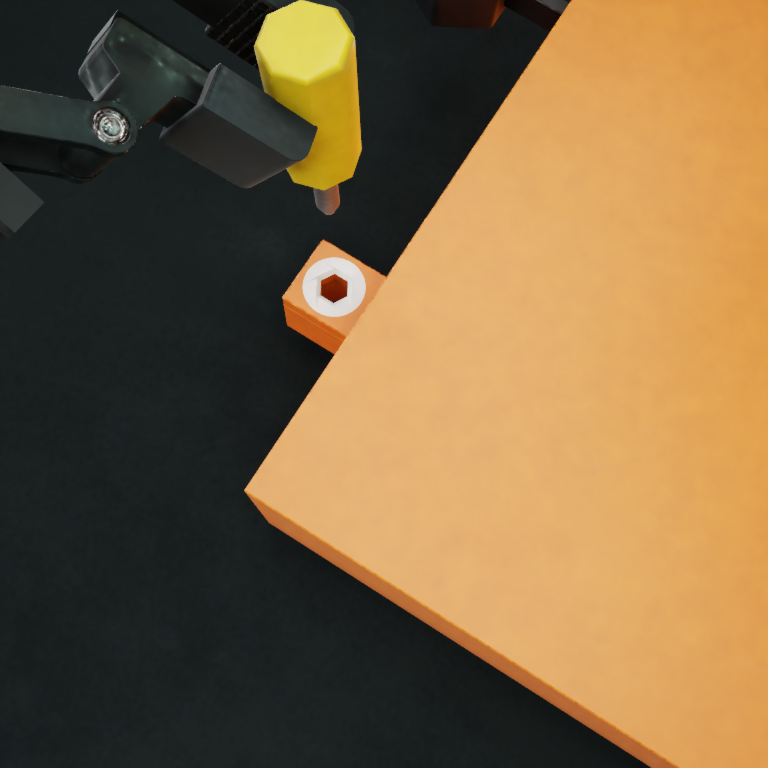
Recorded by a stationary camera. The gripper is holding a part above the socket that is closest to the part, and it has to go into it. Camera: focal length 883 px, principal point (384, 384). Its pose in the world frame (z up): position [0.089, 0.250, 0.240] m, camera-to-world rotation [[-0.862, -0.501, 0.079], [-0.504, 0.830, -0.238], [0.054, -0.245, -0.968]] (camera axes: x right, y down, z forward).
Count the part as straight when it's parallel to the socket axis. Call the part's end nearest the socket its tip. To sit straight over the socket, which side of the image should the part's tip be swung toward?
Left
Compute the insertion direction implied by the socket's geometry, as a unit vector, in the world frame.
[0.00, 0.00, -1.00]
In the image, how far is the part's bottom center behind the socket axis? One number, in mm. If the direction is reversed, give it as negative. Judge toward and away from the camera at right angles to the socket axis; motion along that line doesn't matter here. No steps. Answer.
7
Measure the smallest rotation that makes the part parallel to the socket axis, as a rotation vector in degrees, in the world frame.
[1, -4, 0]
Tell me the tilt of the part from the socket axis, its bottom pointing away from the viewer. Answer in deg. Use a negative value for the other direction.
-1
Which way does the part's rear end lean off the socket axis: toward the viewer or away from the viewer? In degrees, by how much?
away, 1°
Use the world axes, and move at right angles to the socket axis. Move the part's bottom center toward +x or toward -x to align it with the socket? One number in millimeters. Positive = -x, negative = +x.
4
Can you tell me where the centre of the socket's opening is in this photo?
(334, 286)
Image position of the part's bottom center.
(329, 210)
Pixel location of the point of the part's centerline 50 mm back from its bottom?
(307, 63)
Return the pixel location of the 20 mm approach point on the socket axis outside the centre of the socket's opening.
(333, 254)
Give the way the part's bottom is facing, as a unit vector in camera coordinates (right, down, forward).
[0.01, 0.27, 0.96]
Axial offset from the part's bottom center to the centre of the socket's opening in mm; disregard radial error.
28 mm
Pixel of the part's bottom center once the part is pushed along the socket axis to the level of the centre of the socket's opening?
(329, 260)
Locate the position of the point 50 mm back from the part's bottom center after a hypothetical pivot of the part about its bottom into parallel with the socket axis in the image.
(327, 69)
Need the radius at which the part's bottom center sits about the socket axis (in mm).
7 mm
